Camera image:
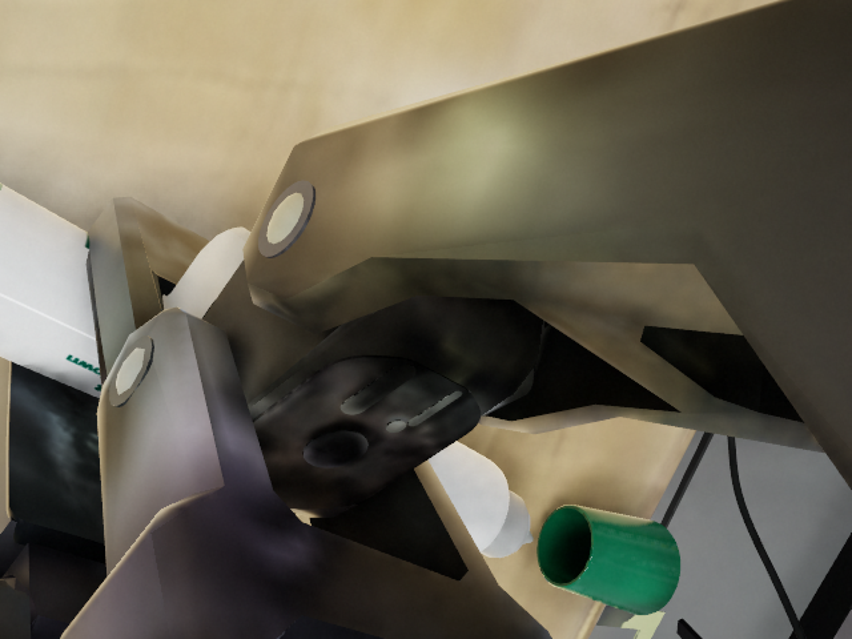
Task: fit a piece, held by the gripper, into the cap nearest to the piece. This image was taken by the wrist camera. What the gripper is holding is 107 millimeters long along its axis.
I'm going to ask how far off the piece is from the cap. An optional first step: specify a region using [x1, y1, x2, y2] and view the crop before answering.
[400, 429, 610, 639]
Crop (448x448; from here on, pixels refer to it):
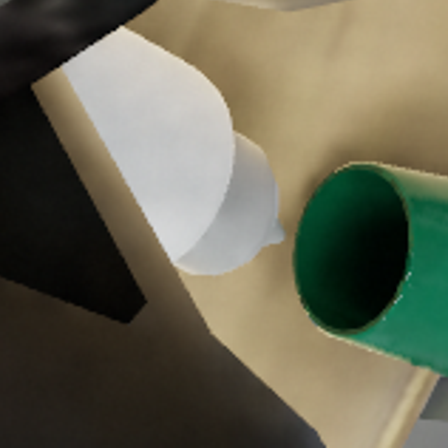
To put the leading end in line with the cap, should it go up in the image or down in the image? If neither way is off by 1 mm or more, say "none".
none
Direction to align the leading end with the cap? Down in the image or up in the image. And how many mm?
1 mm up
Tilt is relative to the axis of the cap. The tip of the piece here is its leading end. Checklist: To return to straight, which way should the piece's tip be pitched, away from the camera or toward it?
The tip should be pitched 5° toward the camera.
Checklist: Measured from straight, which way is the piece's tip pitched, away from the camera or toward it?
The tip is pitched 5° away from the camera.
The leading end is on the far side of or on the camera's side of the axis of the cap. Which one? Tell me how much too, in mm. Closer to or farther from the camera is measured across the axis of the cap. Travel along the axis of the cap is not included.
1 mm to the far side
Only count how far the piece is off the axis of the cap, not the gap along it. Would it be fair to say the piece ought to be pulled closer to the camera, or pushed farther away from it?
pulled
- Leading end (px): (280, 236)
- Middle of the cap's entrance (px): (350, 248)
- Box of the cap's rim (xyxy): [296, 169, 408, 331]
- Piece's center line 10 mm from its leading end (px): (201, 196)
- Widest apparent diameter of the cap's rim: 163 px
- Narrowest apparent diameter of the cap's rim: 111 px
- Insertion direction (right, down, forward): [0.81, 0.33, 0.49]
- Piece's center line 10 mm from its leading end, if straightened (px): (189, 211)
